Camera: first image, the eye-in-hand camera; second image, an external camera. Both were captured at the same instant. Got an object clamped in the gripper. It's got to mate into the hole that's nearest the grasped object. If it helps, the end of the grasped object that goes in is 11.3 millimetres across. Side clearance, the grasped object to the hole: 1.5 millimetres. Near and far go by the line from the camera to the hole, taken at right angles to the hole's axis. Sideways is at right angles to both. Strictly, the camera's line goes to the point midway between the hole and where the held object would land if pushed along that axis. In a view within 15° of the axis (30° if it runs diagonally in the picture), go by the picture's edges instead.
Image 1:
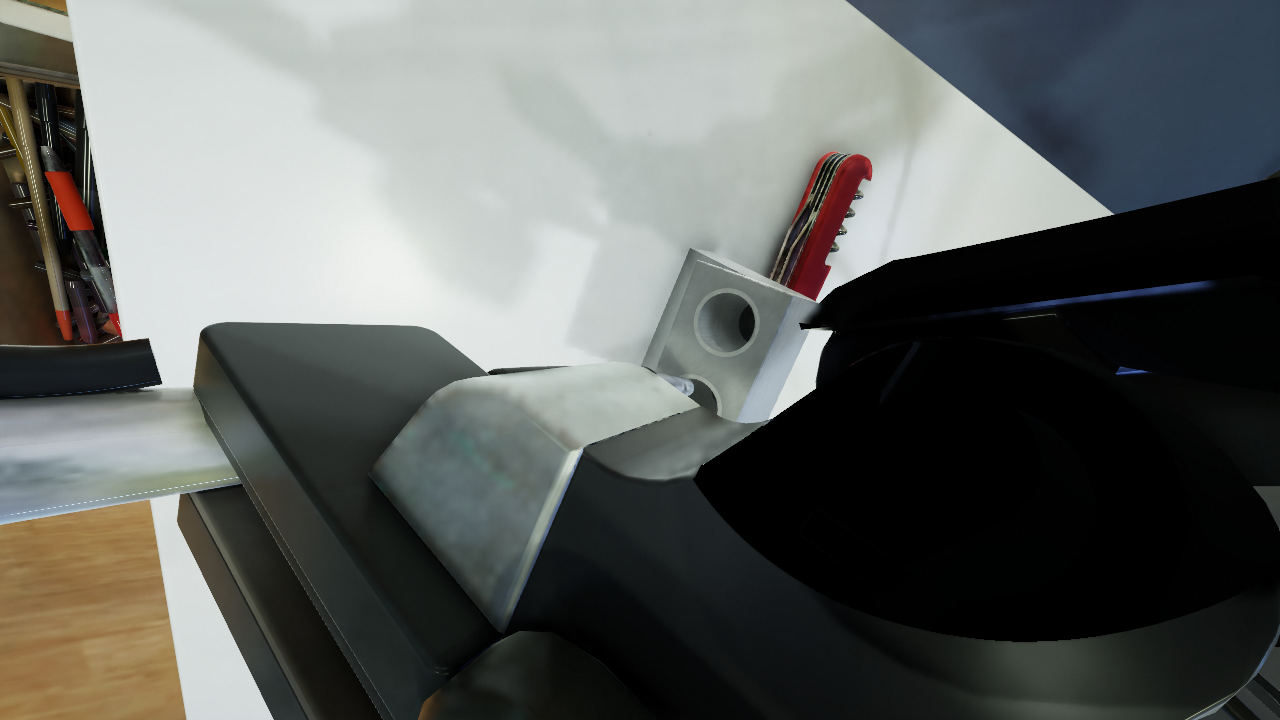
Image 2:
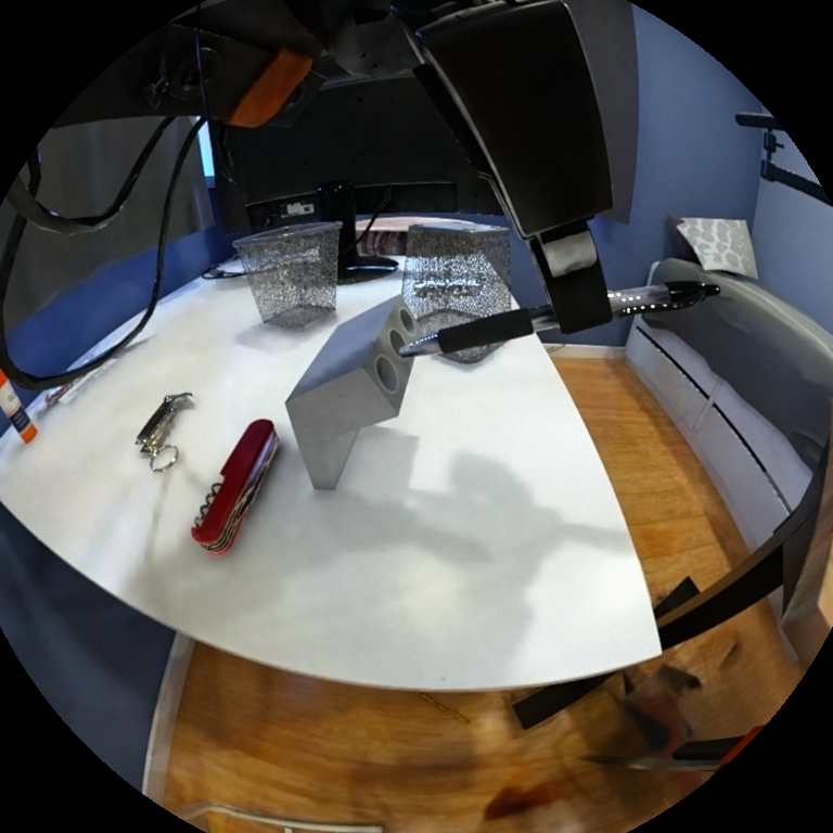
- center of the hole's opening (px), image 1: (690, 406)
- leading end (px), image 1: (686, 387)
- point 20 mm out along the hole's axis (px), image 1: (653, 420)
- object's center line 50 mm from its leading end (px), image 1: (531, 402)
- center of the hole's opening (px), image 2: (398, 344)
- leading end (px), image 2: (401, 353)
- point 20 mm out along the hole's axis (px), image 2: (438, 327)
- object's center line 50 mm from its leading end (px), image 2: (513, 325)
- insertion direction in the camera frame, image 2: [-0.86, 0.26, 0.43]
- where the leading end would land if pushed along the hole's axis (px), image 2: (399, 353)
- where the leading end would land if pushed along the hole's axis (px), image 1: (688, 386)

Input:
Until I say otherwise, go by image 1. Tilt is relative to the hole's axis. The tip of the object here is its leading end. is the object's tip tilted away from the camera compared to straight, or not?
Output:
no

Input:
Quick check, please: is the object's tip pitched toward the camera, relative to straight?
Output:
Yes

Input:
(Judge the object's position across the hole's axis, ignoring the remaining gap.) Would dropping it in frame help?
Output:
Yes
